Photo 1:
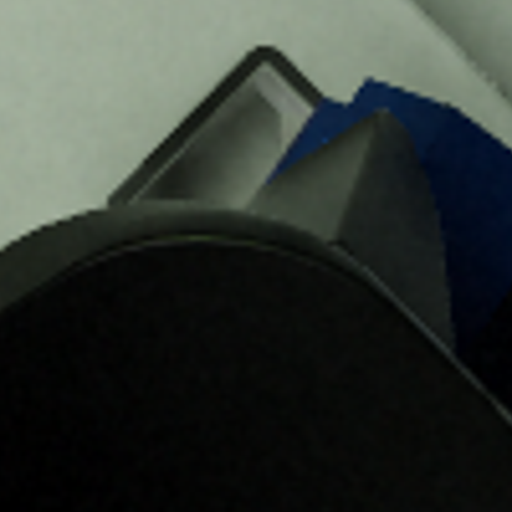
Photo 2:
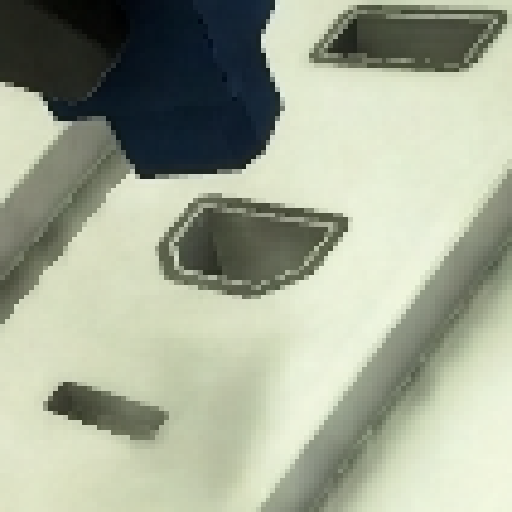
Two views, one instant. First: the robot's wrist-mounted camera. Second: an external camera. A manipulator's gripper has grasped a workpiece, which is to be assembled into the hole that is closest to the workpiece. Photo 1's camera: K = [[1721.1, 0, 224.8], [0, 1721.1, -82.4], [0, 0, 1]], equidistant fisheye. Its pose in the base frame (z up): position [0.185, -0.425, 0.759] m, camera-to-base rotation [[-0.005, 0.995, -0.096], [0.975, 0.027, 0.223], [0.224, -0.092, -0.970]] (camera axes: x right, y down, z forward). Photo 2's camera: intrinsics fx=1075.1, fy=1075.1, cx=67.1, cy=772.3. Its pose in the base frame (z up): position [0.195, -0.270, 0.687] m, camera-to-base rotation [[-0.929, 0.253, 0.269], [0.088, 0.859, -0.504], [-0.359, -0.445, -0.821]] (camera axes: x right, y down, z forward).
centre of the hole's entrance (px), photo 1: [235, 176]
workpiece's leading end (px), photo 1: [304, 200]
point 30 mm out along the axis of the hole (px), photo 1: [324, 196]
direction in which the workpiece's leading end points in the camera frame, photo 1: [-0.32, -0.05, 0.95]
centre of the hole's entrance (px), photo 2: [241, 245]
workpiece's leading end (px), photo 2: [201, 144]
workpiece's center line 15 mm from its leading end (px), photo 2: [142, 19]
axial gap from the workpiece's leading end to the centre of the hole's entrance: 15.3 mm
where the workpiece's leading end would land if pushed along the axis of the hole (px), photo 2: [234, 263]
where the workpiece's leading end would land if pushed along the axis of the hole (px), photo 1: [260, 189]

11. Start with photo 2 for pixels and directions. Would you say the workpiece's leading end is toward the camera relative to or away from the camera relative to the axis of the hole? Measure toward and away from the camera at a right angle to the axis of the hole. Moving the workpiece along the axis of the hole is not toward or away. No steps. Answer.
toward

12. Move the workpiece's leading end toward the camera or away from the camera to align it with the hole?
away

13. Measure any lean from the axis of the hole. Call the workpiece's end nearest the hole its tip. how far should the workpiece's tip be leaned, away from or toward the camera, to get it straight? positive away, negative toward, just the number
-6°

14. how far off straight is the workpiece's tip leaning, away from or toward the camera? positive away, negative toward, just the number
+6°

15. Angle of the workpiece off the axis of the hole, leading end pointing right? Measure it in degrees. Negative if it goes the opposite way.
8

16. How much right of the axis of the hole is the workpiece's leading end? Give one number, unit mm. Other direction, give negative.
-1.3
